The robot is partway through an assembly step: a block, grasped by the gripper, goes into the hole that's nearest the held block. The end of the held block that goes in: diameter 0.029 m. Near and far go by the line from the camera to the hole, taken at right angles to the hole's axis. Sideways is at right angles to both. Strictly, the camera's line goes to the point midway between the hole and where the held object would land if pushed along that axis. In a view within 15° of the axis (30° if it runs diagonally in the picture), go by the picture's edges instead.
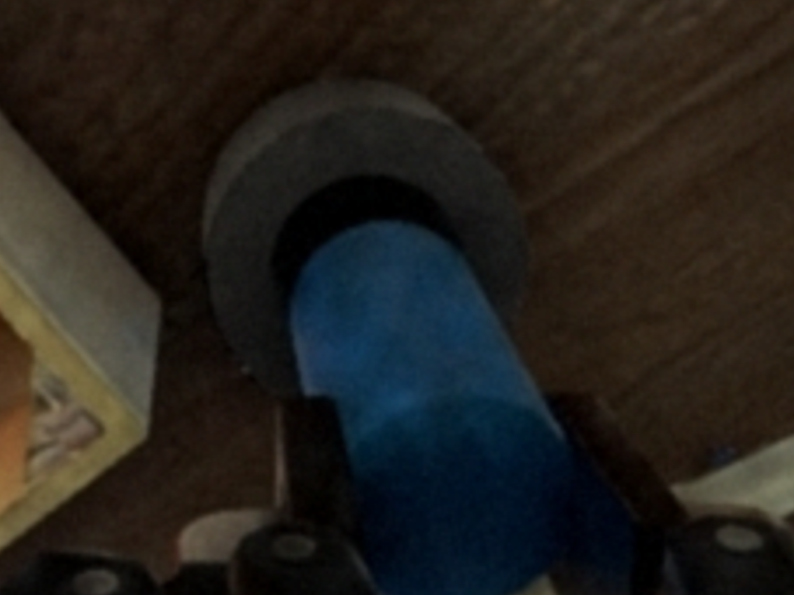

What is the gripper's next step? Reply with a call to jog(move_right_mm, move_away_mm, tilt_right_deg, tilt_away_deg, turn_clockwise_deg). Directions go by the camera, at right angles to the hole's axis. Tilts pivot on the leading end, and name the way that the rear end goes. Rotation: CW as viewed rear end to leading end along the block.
jog(-0.1, -6.2, 1, -5, 0)

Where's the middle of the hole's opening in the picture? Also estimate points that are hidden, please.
x=366, y=270

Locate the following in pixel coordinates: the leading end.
x=382, y=308

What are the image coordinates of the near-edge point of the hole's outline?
x=329, y=183

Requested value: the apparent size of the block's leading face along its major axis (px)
188

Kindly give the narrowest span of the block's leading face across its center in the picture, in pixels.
170

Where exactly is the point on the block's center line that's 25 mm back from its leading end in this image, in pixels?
x=408, y=378

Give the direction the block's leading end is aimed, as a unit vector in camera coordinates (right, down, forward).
[-0.03, -0.40, 0.92]

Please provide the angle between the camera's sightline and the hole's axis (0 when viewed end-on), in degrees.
17

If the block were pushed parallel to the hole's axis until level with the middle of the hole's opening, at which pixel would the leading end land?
x=381, y=305
